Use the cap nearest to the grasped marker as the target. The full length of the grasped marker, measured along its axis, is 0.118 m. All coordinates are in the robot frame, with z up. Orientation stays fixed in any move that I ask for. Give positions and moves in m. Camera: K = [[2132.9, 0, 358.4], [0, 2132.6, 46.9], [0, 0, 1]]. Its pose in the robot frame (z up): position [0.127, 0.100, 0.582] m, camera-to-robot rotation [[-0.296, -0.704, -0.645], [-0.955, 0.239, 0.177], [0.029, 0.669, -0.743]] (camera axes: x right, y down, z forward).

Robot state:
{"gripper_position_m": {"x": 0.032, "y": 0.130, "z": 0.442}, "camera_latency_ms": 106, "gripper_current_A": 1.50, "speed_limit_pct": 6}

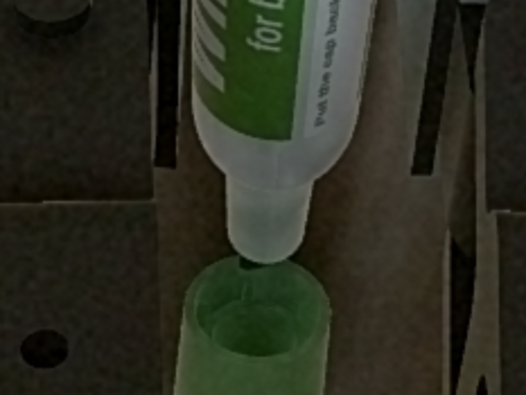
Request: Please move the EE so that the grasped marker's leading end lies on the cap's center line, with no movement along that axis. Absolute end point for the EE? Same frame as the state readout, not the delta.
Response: {"x": 0.032, "y": 0.130, "z": 0.447}
